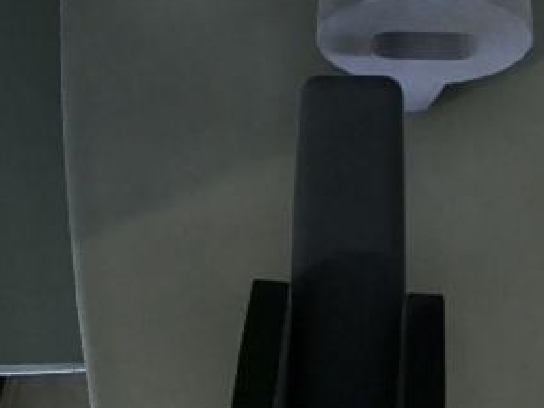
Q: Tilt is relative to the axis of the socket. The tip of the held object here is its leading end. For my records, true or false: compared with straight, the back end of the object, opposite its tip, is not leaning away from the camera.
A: True

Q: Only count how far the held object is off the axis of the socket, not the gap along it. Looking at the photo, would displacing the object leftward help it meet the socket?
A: No
